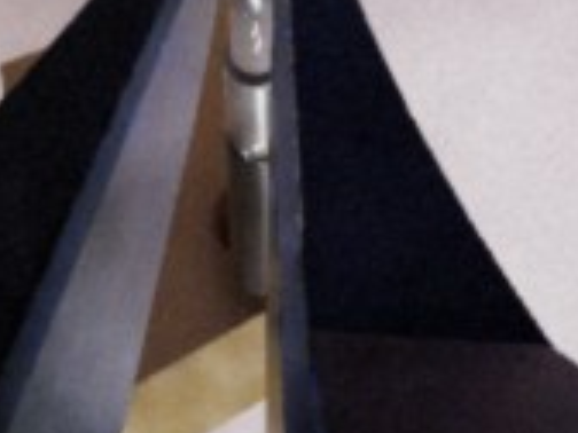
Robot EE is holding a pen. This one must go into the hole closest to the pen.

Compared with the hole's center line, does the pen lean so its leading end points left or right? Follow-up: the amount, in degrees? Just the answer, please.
Right, 0.6 degrees
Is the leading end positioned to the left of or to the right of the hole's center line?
Right
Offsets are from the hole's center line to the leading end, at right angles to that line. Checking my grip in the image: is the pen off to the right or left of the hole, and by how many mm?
Right, 2.9 mm
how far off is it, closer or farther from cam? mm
closer, 8.1 mm
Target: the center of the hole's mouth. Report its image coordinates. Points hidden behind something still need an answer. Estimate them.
(247, 216)
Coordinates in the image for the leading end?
(263, 261)
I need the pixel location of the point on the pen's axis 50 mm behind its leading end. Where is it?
(258, 83)
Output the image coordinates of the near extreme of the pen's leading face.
(264, 300)
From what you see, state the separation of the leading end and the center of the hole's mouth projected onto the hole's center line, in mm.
0.6 mm
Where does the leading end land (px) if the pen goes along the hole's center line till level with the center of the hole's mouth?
(263, 263)
